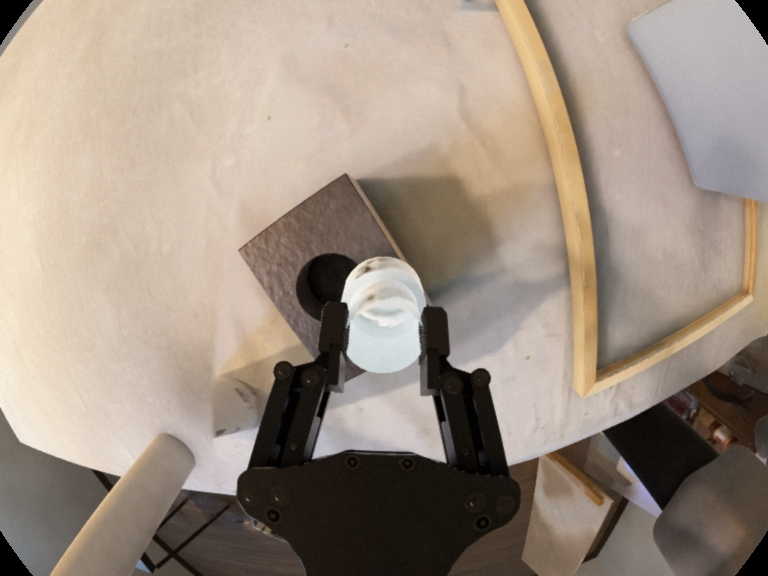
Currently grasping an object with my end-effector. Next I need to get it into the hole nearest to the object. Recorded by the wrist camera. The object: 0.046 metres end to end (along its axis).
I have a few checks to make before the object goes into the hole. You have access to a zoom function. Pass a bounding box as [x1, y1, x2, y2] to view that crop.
[220, 160, 500, 440]
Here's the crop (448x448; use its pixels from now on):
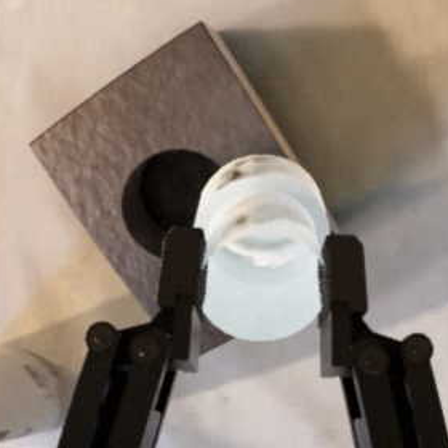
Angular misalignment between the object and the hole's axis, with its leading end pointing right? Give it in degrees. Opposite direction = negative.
-3.5
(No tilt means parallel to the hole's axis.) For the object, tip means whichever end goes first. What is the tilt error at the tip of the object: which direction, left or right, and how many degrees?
Left, 3.5°
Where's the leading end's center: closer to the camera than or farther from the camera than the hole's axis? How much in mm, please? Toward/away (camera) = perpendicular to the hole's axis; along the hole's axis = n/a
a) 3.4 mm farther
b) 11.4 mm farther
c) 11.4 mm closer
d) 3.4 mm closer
c
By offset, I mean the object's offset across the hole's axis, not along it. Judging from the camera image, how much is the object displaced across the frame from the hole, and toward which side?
25.5 mm toward the right
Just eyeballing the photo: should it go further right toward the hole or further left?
It should go further left.
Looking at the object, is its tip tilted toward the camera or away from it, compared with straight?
toward
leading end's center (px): [260, 210]
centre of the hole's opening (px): [177, 206]
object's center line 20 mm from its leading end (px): [260, 240]
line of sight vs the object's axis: 24.6 deg
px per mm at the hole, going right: 3.0
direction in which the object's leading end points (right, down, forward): [0.00, -0.41, 0.91]
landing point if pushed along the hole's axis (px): [261, 201]
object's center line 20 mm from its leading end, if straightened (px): [259, 230]
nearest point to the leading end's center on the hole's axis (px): [172, 216]
